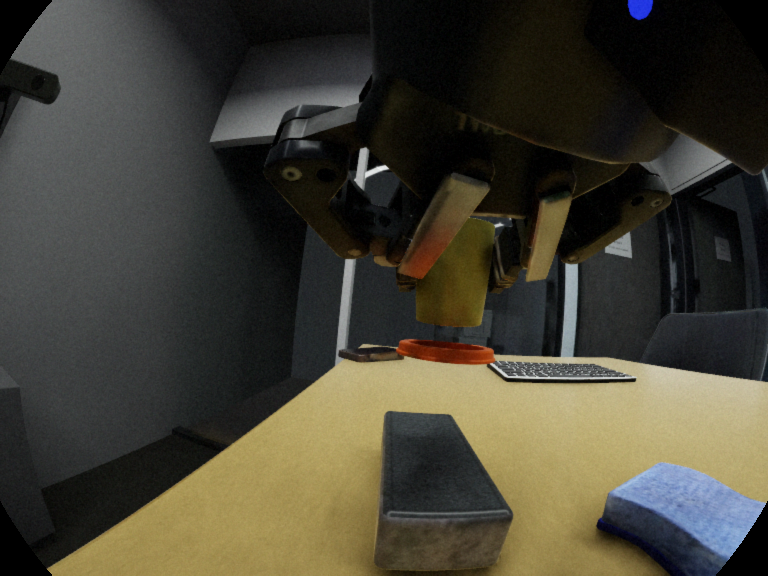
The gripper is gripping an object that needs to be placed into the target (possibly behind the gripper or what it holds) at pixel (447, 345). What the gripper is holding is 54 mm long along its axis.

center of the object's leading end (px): (448, 322)
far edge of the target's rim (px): (447, 342)
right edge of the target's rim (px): (484, 348)
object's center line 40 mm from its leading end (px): (453, 249)
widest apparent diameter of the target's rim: 75 px
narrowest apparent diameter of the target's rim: 6 px
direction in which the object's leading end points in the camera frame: [-0.07, 1.00, 0.02]
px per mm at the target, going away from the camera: 0.2
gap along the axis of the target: 11.9 mm
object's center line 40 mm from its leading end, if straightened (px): (453, 251)
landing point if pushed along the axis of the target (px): (446, 343)
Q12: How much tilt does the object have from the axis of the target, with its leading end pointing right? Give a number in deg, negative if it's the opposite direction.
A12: 0
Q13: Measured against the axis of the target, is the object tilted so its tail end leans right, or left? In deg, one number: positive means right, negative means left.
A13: 0
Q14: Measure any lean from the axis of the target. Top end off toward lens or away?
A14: toward
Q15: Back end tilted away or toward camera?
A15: toward
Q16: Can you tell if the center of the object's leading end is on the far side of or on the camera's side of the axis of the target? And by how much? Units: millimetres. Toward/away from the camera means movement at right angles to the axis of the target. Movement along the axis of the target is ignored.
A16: Unclear from this view: probably between 0.0 mm and 26.0 mm to the far side. A closer look or another angle would help.
